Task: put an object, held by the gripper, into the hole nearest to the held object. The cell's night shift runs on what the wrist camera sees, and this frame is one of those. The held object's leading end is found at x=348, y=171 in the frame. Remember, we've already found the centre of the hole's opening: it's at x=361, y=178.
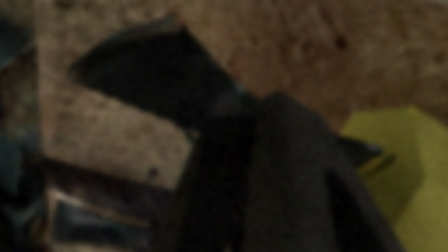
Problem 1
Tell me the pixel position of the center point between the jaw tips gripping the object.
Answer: x=259, y=123
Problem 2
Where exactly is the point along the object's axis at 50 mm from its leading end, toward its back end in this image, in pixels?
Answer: x=168, y=75
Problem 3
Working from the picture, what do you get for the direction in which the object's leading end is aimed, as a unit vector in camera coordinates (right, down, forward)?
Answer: [0.56, 0.43, 0.71]
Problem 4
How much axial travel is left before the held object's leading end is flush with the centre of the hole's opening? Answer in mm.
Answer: 3 mm
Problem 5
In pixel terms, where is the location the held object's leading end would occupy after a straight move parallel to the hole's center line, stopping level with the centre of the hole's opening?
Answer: x=360, y=177
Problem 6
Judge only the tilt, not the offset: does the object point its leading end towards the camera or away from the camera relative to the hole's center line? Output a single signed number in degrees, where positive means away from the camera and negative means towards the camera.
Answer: +16.2
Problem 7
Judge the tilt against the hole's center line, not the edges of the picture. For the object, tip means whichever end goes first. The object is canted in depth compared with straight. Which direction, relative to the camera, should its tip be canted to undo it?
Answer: Toward the camera
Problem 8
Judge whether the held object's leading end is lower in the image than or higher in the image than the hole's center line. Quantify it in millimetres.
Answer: 0 mm
